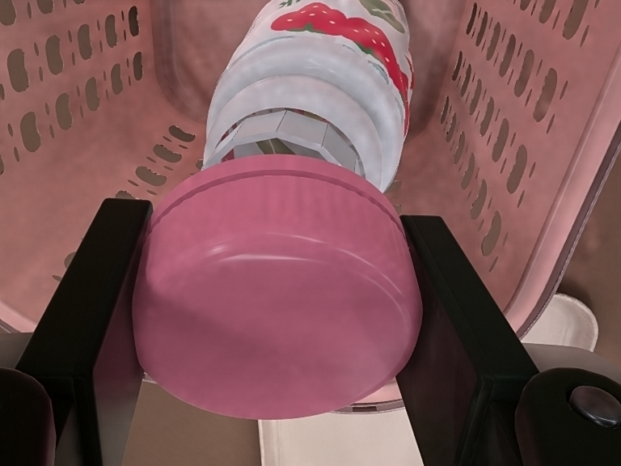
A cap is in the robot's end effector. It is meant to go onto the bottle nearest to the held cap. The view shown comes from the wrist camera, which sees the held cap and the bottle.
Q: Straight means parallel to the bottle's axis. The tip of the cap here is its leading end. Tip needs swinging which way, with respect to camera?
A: Away from the camera.
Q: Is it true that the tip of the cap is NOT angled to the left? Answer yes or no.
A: no
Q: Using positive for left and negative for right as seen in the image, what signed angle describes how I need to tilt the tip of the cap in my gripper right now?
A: -13°
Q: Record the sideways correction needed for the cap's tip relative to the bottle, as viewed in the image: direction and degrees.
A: Right, 13°
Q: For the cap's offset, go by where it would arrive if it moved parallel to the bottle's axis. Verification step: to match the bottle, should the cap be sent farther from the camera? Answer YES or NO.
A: YES
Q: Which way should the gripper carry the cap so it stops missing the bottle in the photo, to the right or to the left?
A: It should carry it to the left.
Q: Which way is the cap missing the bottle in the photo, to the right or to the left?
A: It's missing it to the right.
